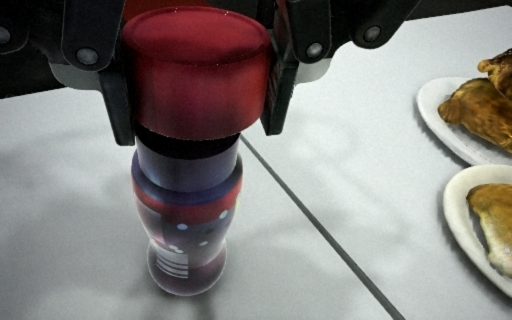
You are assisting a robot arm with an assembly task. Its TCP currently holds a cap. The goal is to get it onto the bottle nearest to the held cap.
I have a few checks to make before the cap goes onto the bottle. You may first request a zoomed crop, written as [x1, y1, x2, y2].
[70, 10, 290, 230]
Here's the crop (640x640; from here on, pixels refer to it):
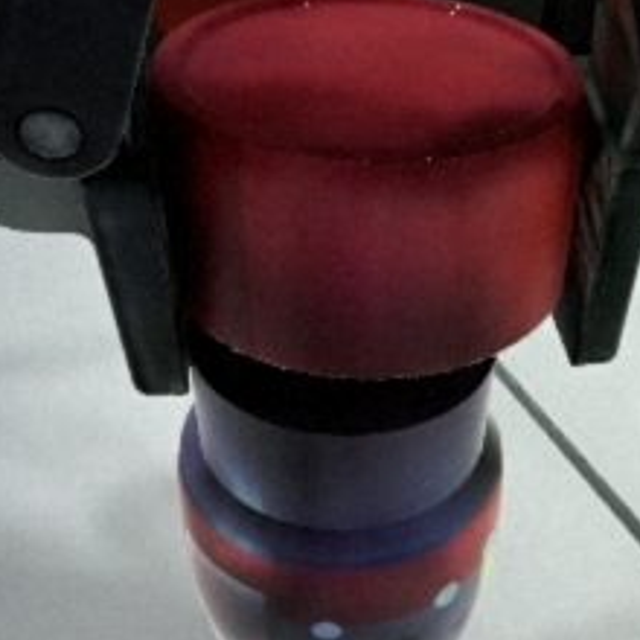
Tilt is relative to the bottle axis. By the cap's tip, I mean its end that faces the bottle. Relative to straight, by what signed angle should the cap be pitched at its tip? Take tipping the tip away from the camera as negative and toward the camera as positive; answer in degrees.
-3°
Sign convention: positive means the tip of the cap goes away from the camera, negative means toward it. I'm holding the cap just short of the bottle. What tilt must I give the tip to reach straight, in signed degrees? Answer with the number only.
3
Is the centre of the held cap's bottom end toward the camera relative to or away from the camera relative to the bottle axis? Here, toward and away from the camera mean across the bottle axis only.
Away
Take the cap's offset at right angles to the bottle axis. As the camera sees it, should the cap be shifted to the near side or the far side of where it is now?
the near side
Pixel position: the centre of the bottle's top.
(347, 327)
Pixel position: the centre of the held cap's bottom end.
(375, 261)
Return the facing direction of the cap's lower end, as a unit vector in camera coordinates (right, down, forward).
[-0.11, 0.74, 0.66]
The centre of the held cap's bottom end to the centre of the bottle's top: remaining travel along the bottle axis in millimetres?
8.5 mm
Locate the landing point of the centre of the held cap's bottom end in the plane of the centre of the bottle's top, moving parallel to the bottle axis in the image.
(373, 311)
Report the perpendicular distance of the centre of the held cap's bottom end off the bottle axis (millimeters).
5.2 mm
